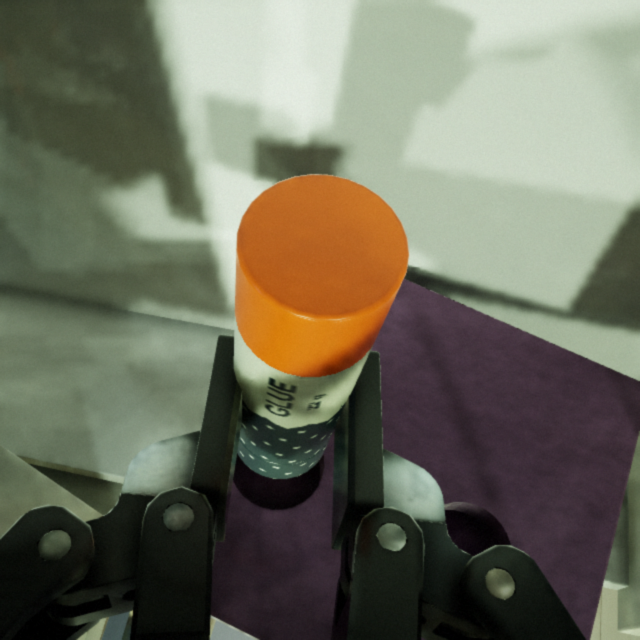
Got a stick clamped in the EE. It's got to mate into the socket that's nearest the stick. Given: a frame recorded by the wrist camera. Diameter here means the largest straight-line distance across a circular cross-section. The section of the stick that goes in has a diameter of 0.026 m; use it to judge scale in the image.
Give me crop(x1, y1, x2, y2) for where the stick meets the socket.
crop(120, 260, 500, 640)
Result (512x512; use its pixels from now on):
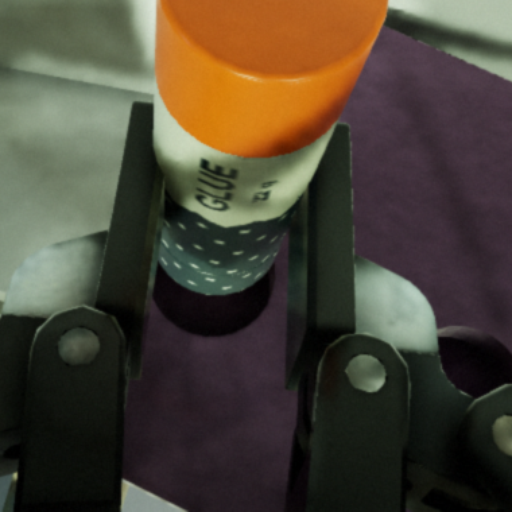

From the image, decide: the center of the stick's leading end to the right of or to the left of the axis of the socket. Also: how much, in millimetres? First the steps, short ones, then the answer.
Leading end at [216, 231], socket at [212, 272]
Gap along the axis ≈ 17.3 mm
Pushed straight in, it lands at [212, 255]
Its miss has a component of 0.2 px to the right
Scale that way ≈ 4.63 px/mm
Offset = 0.2 / 4.63 = 0.0 mm
=> 0.0 mm

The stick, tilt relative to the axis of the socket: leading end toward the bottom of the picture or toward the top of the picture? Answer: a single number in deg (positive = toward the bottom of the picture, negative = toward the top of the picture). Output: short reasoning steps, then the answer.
Leading end at [216, 231]
50 mm back along its center line: [234, 132]
If it were straight, that would be at [231, 136]
The difference has a component of 3.8 px toward the top of the picture
At about 6.06 px/mm, that's 3.8 / 6.06 = 0.6 mm
Its rear end leans asin(0.6 / 50) = 1° that way, so its leading end points toward the bottom of the picture
=> +1

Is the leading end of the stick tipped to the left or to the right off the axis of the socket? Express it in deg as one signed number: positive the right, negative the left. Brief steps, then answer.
Leading end at [216, 231]
50 mm back along its center line: [234, 132]
If it were straight, that would be at [231, 136]
The difference has a component of 3.6 px to the right
At about 6.55 px/mm, that's 3.6 / 6.55 = 0.5 mm
Its rear end leans asin(0.5 / 50) = 1° that way, so its leading end points to the left
=> -1

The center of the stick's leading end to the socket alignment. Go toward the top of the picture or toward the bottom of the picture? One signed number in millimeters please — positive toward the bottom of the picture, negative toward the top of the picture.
+3.8

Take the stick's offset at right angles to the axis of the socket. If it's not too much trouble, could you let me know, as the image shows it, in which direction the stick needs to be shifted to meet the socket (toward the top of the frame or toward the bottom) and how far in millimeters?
Toward the bottom of the frame, 3.8 mm
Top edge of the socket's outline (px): [213, 211]
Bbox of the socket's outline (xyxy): [148, 211, 275, 336]
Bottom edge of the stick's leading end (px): [214, 296]
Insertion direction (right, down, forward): [-0.10, 0.44, 0.89]
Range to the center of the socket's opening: 20.5 cm
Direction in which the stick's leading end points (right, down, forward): [-0.11, 0.45, 0.89]
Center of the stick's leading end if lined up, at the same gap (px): [215, 250]
